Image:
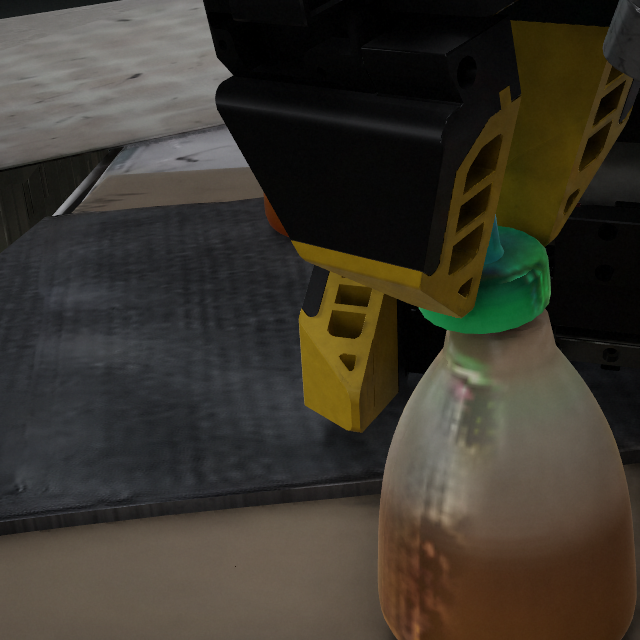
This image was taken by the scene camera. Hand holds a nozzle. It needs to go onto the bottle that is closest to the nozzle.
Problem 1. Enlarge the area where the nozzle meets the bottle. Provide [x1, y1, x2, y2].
[390, 190, 610, 410]
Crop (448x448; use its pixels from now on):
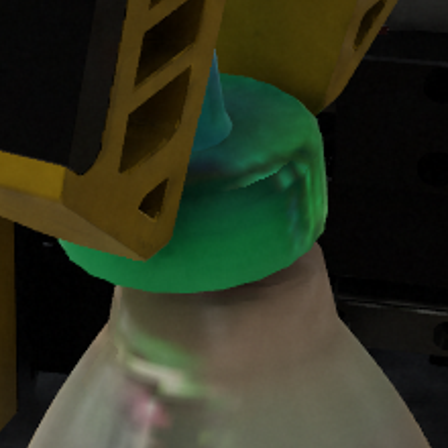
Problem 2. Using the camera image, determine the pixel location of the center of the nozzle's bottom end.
(191, 222)
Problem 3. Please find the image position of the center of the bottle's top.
(220, 255)
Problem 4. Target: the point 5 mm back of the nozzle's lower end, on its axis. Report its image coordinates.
(188, 186)
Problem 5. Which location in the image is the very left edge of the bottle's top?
(117, 258)
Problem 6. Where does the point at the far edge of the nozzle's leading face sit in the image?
(188, 153)
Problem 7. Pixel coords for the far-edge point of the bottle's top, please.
(219, 216)
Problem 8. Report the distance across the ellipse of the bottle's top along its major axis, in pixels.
206 px
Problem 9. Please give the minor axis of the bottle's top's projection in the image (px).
80 px
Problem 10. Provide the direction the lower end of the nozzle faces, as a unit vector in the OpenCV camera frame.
[0.14, 0.83, 0.54]
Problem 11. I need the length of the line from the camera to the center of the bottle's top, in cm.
29.4 cm
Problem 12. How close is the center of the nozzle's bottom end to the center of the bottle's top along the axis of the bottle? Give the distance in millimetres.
5 mm
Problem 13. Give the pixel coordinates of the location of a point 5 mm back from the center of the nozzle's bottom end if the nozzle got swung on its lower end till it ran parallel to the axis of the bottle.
(189, 183)
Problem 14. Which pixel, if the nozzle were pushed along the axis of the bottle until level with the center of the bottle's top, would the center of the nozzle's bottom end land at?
(192, 261)
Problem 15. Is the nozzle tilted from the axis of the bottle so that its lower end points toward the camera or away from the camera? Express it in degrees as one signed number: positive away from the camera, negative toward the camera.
+10
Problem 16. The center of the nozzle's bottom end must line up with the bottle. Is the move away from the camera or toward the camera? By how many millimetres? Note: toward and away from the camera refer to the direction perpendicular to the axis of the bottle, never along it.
Away, 1 mm
